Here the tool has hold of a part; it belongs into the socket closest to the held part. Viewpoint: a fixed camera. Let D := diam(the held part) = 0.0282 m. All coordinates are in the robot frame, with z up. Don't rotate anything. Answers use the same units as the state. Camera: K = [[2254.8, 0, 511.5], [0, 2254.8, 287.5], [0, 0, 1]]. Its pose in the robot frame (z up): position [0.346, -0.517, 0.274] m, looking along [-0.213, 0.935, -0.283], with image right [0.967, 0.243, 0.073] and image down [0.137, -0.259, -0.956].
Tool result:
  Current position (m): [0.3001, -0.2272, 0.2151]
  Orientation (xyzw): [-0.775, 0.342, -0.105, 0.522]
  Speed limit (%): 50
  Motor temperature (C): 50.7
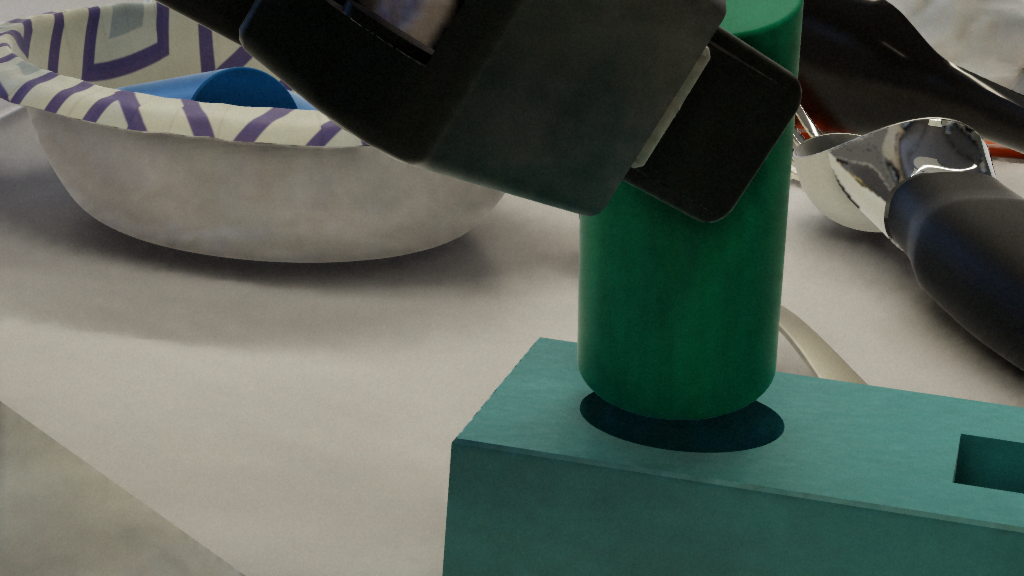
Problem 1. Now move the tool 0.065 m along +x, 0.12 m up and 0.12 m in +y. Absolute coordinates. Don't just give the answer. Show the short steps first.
Now at [0.3001, -0.2272, 0.2151]
Move by [0.0650, 0.1200, 0.1200]
x: 0.3001 + 0.0650 = 0.3651
y: -0.2272 + 0.1200 = -0.1072
z: 0.2151 + 0.1200 = 0.3351
Answer: [0.3651, -0.1072, 0.3351]
